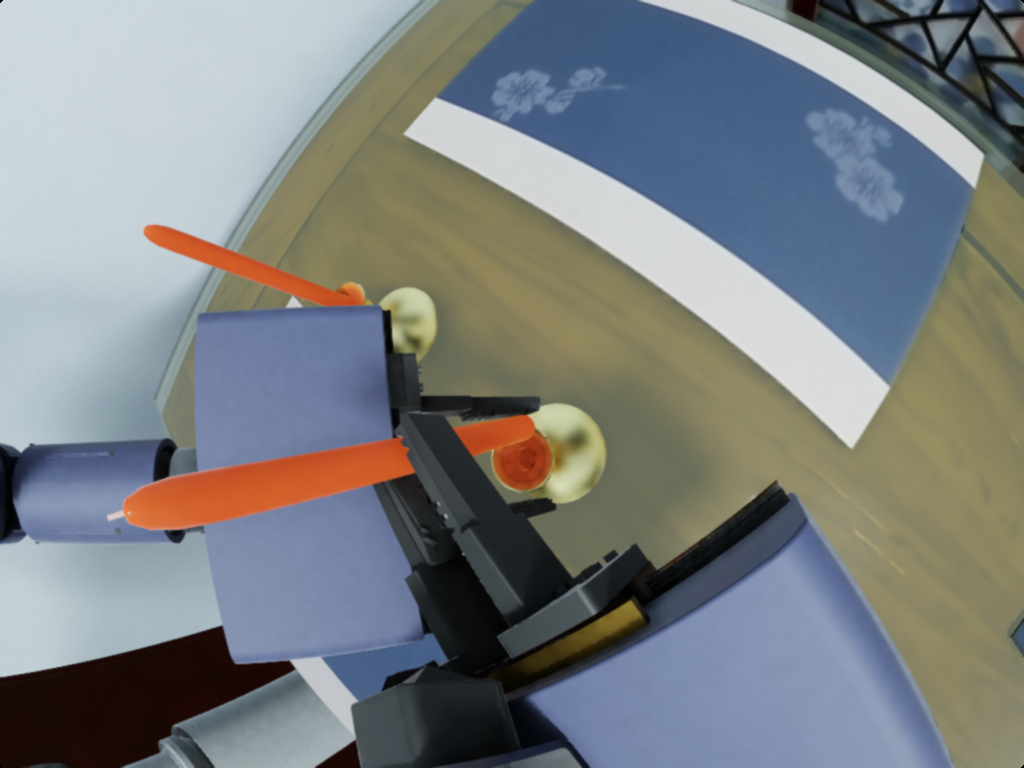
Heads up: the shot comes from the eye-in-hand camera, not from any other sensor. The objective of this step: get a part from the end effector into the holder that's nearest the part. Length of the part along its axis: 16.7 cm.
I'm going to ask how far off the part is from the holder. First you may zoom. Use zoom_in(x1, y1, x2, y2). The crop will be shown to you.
zoom_in(440, 380, 630, 570)
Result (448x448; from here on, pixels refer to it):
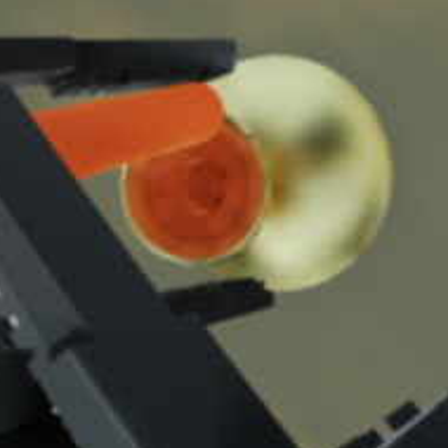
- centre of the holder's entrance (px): (192, 187)
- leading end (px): (198, 111)
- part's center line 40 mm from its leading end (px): (92, 137)
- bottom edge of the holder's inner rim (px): (196, 257)
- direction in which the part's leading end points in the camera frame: [0.45, -0.02, 0.89]
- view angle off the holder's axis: 20°
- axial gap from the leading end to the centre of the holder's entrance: 24.6 mm
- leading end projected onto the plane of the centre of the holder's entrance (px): (236, 113)
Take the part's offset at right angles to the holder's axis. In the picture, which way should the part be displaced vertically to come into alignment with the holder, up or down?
Down
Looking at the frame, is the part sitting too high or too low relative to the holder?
Too high
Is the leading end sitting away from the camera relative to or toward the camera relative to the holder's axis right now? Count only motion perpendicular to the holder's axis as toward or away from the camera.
toward
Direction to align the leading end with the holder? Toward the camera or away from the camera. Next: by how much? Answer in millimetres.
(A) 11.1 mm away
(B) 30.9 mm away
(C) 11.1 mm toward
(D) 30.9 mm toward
A
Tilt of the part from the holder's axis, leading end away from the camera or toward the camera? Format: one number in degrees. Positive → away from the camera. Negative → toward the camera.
-7
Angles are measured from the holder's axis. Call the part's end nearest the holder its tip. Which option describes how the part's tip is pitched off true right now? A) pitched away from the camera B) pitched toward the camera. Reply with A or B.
B
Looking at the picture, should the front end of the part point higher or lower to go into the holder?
lower
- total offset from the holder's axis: 19.0 mm
